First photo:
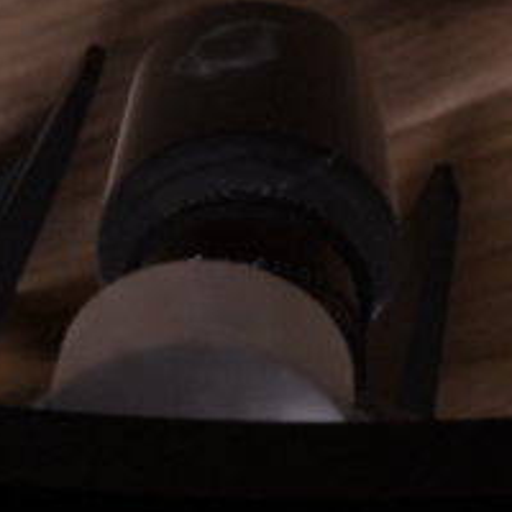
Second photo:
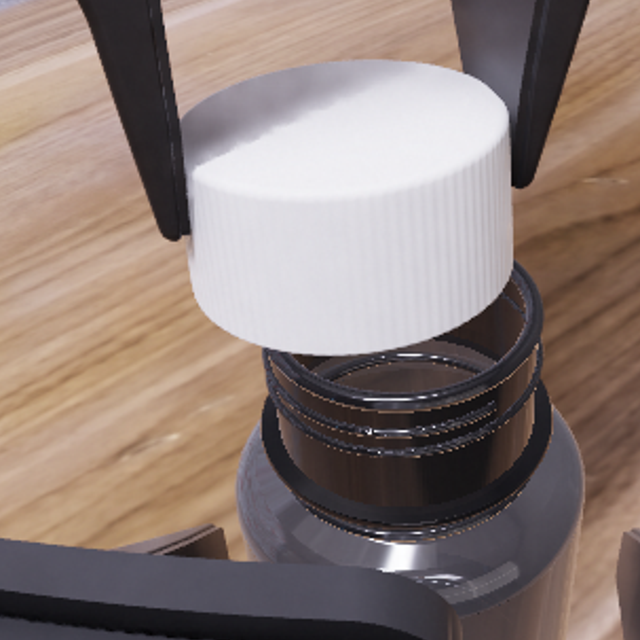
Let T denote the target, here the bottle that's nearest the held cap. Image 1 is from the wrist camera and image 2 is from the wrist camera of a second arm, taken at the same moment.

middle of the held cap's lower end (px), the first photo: (205, 378)
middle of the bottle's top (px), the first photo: (240, 383)
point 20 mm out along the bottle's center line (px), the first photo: (233, 488)
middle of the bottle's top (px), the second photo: (400, 303)
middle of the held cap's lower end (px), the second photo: (352, 263)
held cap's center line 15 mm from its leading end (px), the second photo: (340, 145)
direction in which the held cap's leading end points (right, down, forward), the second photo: [0.06, 0.93, 0.36]
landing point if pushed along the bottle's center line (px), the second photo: (354, 290)
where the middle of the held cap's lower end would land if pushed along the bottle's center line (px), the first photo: (207, 359)
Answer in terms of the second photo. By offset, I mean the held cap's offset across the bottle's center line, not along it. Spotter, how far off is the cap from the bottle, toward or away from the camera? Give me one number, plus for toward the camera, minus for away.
-3 mm
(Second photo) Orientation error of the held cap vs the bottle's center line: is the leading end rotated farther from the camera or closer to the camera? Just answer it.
closer
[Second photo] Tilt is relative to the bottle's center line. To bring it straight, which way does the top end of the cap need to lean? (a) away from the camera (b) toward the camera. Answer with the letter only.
b
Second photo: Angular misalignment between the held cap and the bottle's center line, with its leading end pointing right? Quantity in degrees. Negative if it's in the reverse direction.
1
